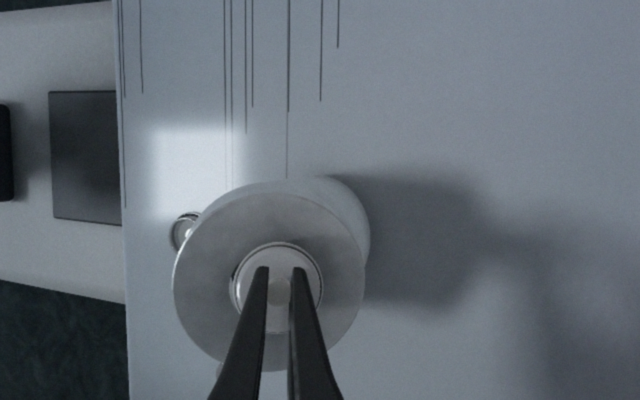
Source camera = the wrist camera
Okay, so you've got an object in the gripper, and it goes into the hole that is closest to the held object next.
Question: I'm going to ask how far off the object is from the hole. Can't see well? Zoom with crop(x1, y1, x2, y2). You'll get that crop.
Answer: crop(200, 170, 390, 360)
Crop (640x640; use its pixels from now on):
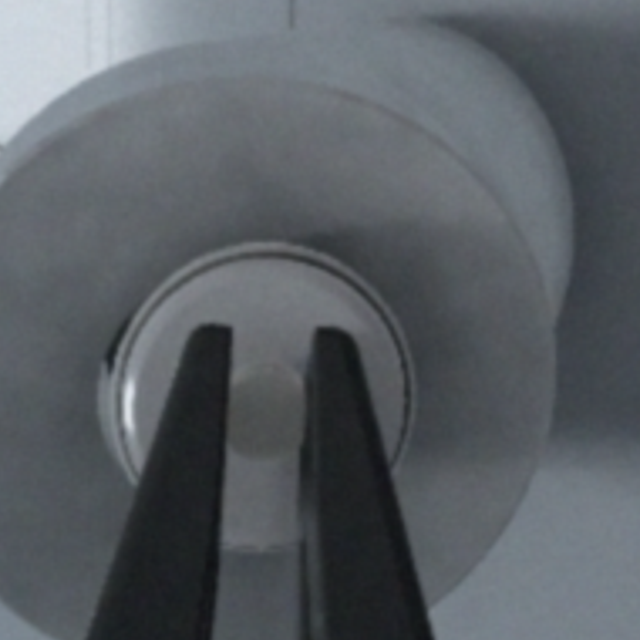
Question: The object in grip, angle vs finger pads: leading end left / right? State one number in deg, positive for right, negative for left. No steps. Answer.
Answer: 0
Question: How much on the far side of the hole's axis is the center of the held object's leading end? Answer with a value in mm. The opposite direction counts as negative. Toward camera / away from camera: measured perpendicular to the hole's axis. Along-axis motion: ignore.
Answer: -3.7
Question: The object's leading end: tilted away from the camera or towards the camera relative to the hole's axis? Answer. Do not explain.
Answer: away
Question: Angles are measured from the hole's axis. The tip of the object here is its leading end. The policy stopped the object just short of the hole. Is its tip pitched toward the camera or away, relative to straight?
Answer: Its tip is pitched away from the camera.
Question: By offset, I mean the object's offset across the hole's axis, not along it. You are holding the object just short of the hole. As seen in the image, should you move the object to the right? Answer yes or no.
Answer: No
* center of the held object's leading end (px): (264, 390)
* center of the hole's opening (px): (242, 395)
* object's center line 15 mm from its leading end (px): (265, 414)
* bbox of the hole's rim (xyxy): [97, 260, 383, 524]
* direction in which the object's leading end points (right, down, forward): [-0.11, 0.07, 0.99]
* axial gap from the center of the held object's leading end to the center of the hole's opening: 7.7 mm
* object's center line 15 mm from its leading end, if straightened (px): (274, 459)
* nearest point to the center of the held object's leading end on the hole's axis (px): (246, 427)
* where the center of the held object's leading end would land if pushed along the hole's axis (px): (259, 359)
